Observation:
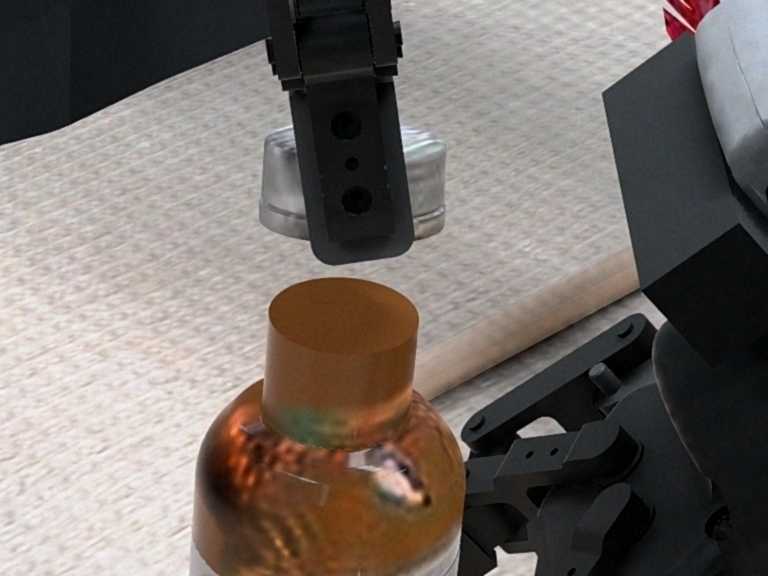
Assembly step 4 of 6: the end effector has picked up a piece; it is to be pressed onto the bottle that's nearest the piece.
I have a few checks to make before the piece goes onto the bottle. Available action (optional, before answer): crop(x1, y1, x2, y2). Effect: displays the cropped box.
crop(210, 120, 540, 450)
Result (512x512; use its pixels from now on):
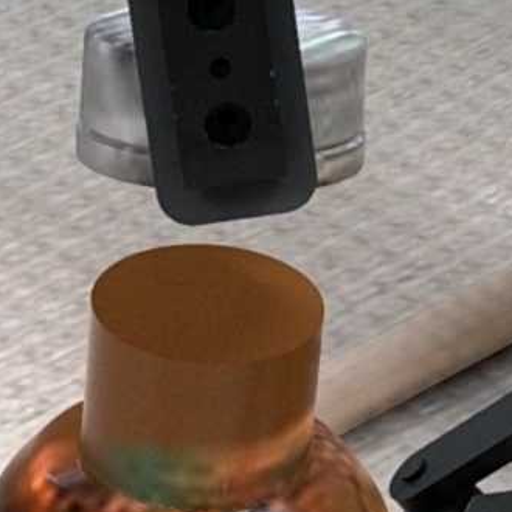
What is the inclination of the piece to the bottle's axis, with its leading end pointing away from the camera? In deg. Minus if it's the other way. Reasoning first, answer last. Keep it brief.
If it were straight, the piece would be seen about 61° from end-on
It's seen about 76° from end-on
Its rear end leans 76 - 61 = 15° away from the camera, so its leading end points toward the camera
Answer: -15
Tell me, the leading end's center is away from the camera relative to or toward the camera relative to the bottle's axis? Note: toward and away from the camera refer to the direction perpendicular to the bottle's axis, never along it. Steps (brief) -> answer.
Leading end at [220, 158], bottle at [207, 302]
Gap along the axis ≈ 26.1 mm
Pushed straight on, it lands at [209, 317]
Its miss has a component of 14.3 px toward the camera
Scale that way ≈ 3.54 px/mm
Offset = 14.3 / 3.54 = 4.0 mm
Answer: toward
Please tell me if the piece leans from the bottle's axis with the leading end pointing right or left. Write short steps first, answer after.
Leading end at [220, 158]
10 mm back along its center line: [222, 89]
If it were straight, that would be at [224, 96]
The difference has a component of 2.2 px left
At about 7.13 px/mm, that's 2.2 / 7.13 = 0.3 mm
Its rear end leans asin(0.3 / 10) = 2° that way, so its leading end points right
Answer: right
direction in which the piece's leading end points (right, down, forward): [-0.04, 0.96, 0.27]
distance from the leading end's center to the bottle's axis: 4.1 mm
